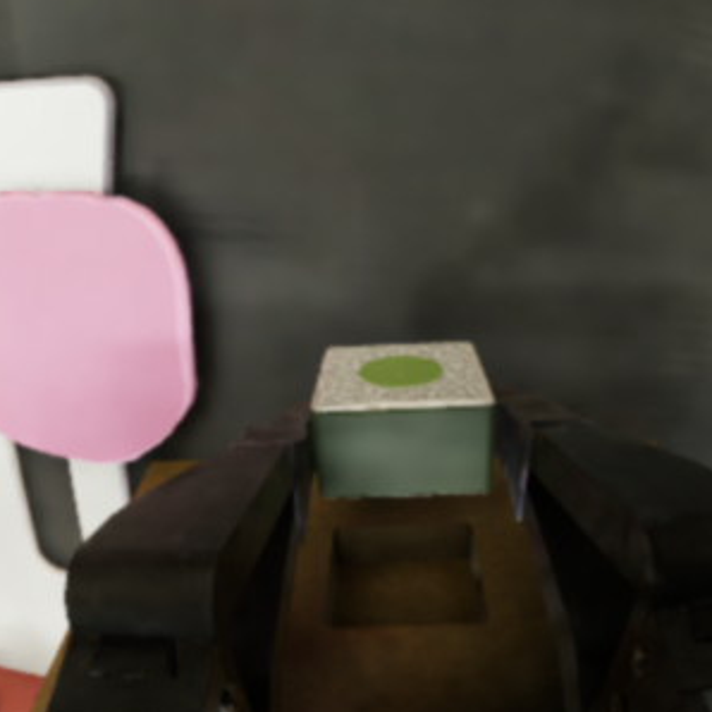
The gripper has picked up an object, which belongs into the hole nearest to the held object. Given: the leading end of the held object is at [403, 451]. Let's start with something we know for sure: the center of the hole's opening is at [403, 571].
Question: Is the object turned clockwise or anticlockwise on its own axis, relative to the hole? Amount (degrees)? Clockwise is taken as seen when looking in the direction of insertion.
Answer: 0 degrees
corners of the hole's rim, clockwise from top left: [332, 527], [473, 522], [489, 622], [322, 627]
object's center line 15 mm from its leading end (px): [401, 395]
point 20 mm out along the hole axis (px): [401, 508]
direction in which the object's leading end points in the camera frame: [0.05, 0.88, 0.47]

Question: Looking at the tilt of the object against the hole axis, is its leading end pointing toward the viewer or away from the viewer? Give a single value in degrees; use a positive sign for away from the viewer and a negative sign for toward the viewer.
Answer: +1

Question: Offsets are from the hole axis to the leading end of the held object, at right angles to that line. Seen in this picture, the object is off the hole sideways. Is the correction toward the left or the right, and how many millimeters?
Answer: Toward the left, 0.9 mm
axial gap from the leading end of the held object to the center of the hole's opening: 0.0303 m

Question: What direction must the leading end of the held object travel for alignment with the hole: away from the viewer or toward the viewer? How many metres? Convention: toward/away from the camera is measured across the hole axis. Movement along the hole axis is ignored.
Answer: 0.0087 m toward
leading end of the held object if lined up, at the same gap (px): [400, 472]
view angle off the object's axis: 57 degrees
